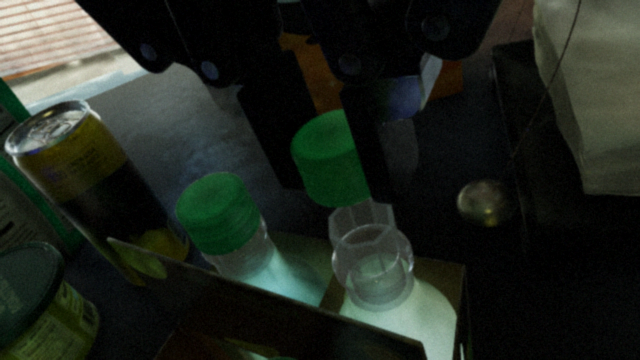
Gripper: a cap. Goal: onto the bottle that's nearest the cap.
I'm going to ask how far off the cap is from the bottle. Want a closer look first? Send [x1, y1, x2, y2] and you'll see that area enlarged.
[230, 90, 440, 300]
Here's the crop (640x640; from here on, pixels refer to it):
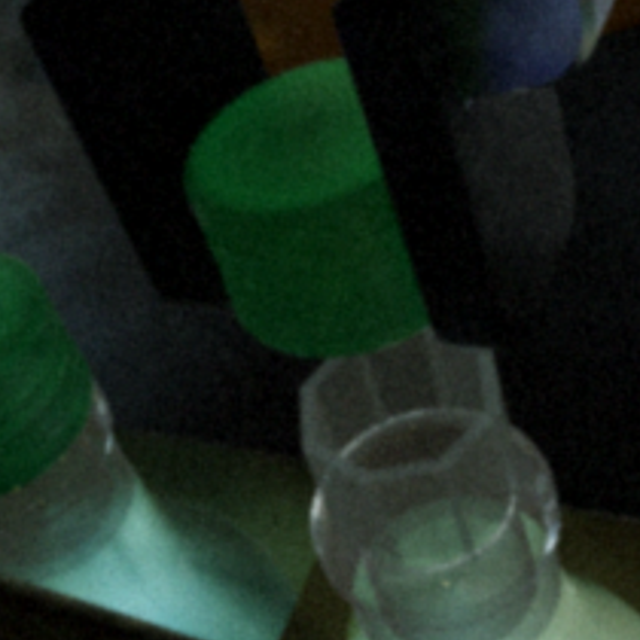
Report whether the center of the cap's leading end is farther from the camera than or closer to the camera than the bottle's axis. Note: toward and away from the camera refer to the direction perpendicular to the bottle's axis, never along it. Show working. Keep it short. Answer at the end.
Lower end at [362, 276], bottle at [396, 398]
Gap along the axis ≈ 5.8 mm
Pushed straight on, it lands at [375, 316]
Its miss has a component of 84.1 px farther from the camera
Scale that way ≈ 7.37 px/mm
Offset = 84.1 / 7.37 = 11.4 mm
Answer: farther
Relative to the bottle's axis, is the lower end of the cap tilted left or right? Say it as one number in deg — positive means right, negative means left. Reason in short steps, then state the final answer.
Lower end at [362, 276]
10 mm back along its center line: [333, 197]
If it were straight, that would be at [338, 199]
The difference has a component of 3.8 px left
At about 10.76 px/mm, that's 3.8 / 10.76 = 0.4 mm
Its tail end leans asin(0.4 / 10) = 2° that way, so its lower end points right
Answer: 2
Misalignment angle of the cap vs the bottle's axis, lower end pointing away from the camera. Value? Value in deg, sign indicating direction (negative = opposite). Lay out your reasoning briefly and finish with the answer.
If it were straight, the cap would be seen about 48° from end-on
It's seen about 51° from end-on
Its tail end leans 51 - 48 = 3° farther from the camera, so its lower end points closer to the camera
Answer: -3
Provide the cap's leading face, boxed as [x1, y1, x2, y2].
[241, 194, 488, 368]
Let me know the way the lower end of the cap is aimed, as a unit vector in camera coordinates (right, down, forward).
[0.31, 0.73, 0.61]
